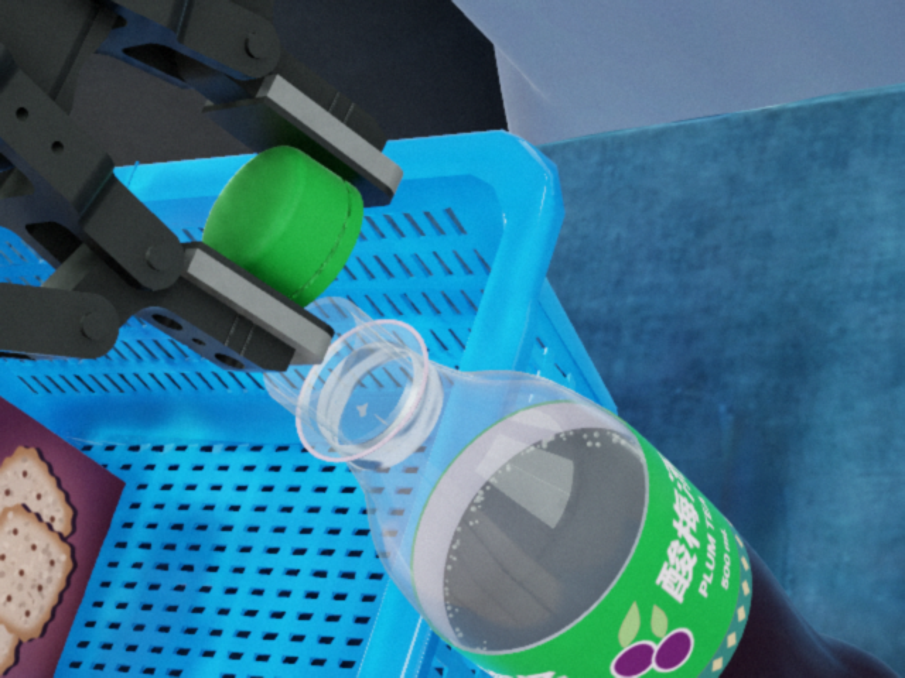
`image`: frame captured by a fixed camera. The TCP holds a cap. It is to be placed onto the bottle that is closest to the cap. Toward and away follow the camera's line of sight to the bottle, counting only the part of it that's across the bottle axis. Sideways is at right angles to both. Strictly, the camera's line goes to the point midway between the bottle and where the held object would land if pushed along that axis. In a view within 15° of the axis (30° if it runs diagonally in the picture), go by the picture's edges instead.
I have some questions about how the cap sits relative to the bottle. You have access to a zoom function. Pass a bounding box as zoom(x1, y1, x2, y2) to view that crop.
zoom(180, 110, 550, 480)
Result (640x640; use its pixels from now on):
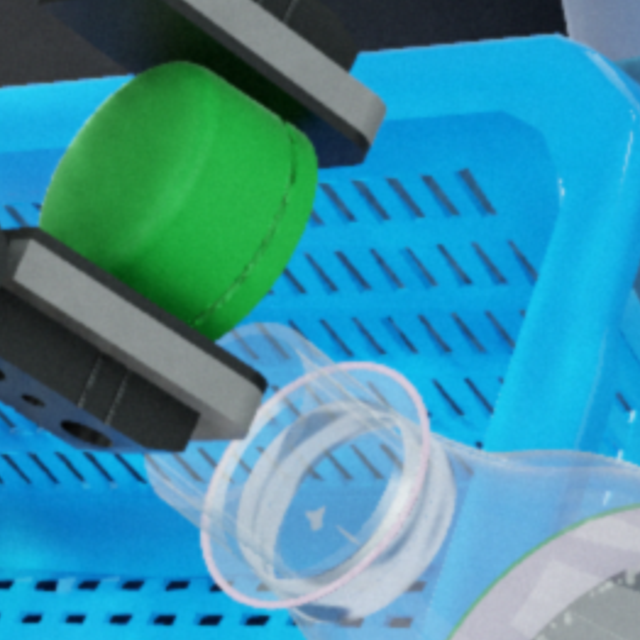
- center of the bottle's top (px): (229, 415)
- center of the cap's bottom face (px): (226, 241)
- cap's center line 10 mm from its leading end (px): (162, 197)
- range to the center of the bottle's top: 50.4 cm
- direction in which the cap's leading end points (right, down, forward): [0.70, 0.48, 0.53]
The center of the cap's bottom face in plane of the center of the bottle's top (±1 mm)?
no
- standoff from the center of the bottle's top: 11.3 mm
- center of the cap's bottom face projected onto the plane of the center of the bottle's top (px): (283, 290)
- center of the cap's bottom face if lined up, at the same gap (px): (170, 367)
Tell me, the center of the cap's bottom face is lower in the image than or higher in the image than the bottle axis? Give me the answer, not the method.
higher
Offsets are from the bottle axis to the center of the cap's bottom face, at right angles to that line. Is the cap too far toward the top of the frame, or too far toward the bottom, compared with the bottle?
Too far toward the top
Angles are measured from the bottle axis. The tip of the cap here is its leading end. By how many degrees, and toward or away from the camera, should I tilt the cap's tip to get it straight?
10 degrees, away from the camera.
